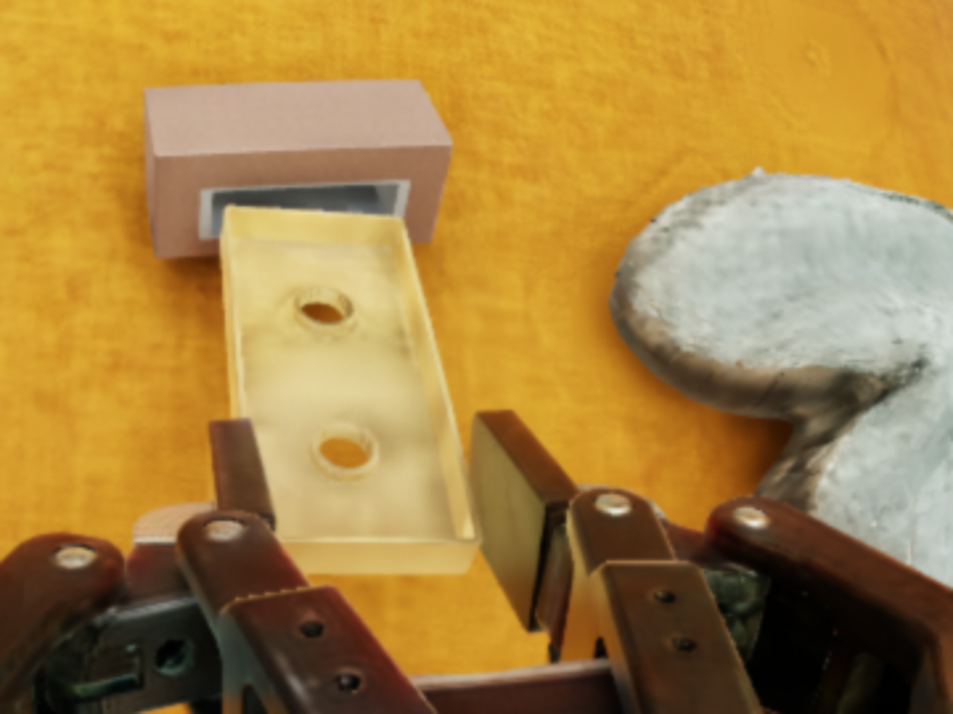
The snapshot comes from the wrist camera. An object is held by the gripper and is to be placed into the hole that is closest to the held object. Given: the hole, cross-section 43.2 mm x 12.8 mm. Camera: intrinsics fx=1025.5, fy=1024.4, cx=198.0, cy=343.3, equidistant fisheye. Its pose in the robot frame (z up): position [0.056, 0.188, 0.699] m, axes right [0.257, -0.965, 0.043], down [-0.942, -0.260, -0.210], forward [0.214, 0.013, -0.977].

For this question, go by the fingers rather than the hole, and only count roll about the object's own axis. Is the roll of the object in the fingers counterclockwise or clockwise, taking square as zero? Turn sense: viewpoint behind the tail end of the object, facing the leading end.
Clockwise
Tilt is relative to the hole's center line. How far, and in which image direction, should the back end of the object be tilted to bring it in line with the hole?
5° to the right
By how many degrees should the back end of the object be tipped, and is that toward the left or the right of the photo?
5°, toward the right.
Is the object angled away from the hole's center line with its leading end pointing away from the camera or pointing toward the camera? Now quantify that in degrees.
3° away
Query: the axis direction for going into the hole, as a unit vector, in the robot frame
[0.79, 0.31, -0.53]
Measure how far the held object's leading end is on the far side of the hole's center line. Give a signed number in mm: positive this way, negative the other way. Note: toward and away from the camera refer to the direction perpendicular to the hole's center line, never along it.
-1.7
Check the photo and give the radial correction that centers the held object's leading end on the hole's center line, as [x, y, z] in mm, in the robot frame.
[-0.7, -0.6, -1.4]
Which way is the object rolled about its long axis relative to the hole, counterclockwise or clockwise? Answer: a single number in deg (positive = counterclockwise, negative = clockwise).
-3
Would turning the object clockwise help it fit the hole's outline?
No.
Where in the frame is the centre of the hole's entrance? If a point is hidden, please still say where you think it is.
(305,209)
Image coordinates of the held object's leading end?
(311,226)
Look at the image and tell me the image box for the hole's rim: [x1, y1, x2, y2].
[210, 183, 399, 236]
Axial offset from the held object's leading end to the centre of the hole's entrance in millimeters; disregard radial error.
8.3 mm
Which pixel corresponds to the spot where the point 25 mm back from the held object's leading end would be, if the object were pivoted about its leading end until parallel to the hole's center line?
(336,304)
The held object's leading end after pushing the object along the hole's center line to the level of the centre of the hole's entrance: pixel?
(304,203)
